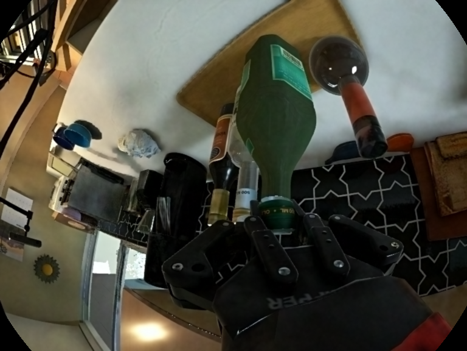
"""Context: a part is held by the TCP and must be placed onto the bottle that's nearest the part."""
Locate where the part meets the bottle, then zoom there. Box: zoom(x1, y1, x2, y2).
zoom(230, 150, 330, 250)
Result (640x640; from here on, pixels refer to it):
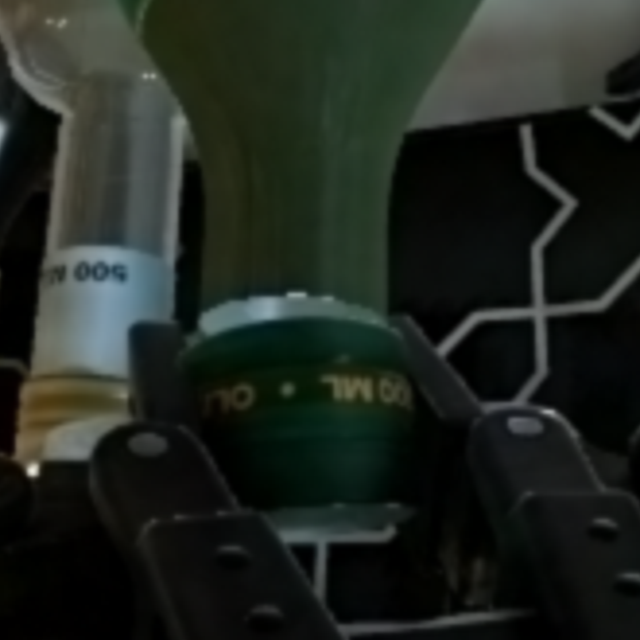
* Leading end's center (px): (290,350)
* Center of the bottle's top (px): (292,327)
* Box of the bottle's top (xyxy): [198, 295, 387, 354]
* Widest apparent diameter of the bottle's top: 189 px
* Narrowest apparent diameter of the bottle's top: 58 px
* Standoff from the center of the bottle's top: 0.3 cm
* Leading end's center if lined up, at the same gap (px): (291,350)
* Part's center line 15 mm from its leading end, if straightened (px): (285,462)
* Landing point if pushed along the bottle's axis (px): (291,326)
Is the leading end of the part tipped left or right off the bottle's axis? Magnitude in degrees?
6.5° left
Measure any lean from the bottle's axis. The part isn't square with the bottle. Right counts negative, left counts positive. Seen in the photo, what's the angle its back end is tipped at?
-6.5°
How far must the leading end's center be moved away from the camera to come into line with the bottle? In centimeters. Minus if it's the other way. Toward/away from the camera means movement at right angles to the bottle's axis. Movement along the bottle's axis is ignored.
0.0
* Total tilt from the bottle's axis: 6.5°
